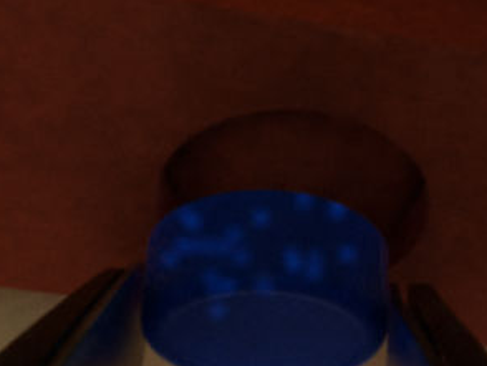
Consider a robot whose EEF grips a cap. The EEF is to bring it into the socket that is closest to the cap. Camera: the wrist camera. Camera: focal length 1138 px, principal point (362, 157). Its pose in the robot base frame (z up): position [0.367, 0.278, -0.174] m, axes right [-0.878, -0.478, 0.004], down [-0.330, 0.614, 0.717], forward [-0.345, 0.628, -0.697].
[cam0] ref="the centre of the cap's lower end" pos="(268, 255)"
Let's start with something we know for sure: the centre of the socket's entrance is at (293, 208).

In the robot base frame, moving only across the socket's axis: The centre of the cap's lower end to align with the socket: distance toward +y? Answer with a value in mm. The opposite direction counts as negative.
-1.0

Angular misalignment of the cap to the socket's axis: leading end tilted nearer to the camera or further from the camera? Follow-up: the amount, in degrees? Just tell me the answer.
nearer, 9°

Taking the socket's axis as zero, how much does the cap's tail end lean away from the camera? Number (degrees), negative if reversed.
9

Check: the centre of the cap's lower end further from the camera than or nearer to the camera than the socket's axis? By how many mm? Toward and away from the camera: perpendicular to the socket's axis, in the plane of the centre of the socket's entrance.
nearer, 0.2 mm

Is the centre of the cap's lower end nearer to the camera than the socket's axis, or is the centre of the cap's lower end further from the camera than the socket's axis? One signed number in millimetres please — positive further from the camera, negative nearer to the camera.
-0.2

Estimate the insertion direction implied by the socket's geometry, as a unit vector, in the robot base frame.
[0.00, 0.00, -1.00]

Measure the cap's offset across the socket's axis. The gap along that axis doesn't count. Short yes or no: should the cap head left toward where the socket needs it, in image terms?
No

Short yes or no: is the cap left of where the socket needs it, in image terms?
Yes

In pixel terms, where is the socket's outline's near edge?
(300, 109)

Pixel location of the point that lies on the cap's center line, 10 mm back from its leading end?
(265, 326)

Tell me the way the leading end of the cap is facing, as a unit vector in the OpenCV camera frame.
[-0.01, -0.81, 0.58]

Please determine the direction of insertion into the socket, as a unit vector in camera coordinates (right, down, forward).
[0.00, -0.72, 0.70]

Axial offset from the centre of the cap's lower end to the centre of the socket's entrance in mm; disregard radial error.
8.3 mm

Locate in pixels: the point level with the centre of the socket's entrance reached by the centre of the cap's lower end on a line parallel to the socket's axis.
(271, 206)
